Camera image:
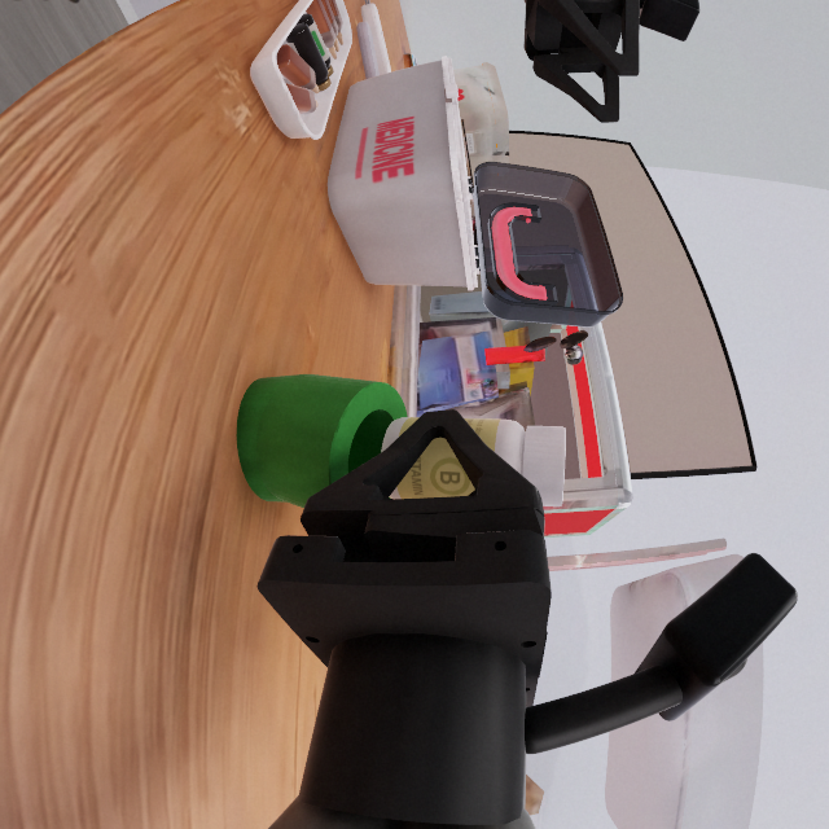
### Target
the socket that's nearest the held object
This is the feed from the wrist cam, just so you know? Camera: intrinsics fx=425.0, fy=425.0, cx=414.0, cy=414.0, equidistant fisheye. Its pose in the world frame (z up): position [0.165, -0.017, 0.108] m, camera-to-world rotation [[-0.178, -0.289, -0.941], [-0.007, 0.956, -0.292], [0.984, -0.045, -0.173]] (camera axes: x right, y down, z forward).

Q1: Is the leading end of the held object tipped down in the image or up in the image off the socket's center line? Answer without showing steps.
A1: Down
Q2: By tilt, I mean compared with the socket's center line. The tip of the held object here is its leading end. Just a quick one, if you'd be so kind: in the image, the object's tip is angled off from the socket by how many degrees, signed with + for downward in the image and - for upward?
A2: +8°
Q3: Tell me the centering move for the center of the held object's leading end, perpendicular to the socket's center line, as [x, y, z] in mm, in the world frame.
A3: [10.0, 0.9, -2.6]
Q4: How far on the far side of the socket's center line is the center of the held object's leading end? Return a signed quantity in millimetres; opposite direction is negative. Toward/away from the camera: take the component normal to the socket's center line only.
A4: 10.4
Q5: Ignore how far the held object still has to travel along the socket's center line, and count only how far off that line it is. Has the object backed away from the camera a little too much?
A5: Yes
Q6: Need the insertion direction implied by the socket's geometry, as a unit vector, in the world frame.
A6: [-0.22, -0.25, -0.94]
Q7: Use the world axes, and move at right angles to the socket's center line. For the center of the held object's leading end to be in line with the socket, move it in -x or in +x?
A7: +x
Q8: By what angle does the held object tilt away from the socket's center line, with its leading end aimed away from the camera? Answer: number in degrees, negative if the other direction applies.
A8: -6
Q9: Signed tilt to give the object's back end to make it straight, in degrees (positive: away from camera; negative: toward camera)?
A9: -6°
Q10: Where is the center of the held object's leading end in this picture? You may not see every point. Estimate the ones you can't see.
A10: [394, 458]
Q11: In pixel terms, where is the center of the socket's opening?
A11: [375, 454]
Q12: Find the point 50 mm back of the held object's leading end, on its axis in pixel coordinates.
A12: [505, 464]
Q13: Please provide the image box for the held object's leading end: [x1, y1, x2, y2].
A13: [377, 419, 408, 498]
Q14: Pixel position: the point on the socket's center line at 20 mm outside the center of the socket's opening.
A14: [415, 463]
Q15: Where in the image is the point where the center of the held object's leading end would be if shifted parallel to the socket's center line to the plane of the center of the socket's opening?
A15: [386, 457]
